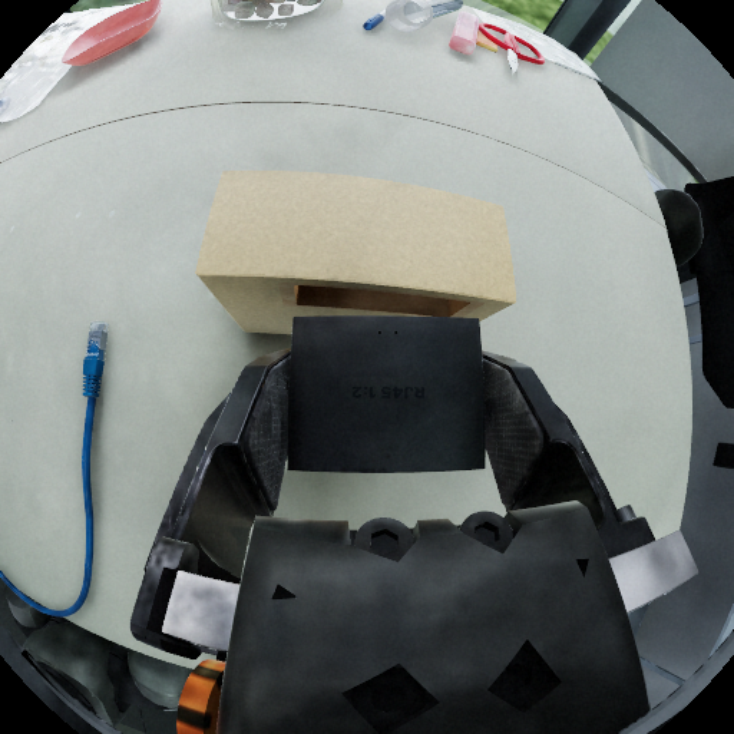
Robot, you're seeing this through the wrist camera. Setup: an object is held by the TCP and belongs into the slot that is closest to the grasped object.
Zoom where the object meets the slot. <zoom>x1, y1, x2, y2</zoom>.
<zoom>220, 140, 540, 460</zoom>
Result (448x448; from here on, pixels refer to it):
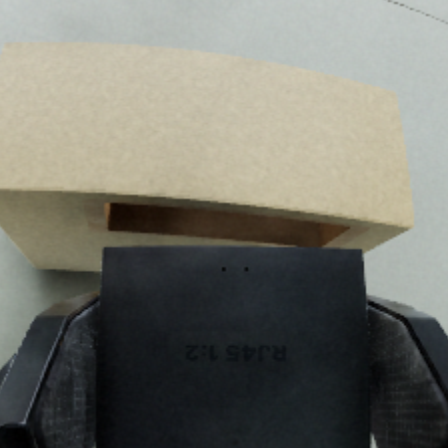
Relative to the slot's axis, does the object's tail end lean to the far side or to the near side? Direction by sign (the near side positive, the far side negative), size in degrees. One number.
3
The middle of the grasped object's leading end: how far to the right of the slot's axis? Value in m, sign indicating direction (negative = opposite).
0.002
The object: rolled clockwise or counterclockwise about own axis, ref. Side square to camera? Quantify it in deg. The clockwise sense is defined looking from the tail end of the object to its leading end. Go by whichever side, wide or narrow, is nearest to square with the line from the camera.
3 degrees clockwise
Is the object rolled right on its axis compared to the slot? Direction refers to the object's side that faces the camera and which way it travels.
no
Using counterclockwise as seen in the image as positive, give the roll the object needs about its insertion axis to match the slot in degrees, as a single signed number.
-10
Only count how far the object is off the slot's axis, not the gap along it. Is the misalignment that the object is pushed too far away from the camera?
No
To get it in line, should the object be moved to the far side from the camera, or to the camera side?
To the far side from the camera, 3 mm.
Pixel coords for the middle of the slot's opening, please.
[226, 226]
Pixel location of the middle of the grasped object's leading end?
[232, 259]
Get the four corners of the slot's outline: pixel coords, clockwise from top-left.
[103, 202], [352, 227], [319, 248], [107, 230]
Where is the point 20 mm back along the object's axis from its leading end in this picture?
[233, 347]
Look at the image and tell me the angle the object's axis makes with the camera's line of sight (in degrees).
72
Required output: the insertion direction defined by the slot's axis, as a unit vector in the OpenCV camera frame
[0.03, -0.99, 0.13]
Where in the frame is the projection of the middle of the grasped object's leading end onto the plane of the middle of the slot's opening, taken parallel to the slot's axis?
[233, 223]
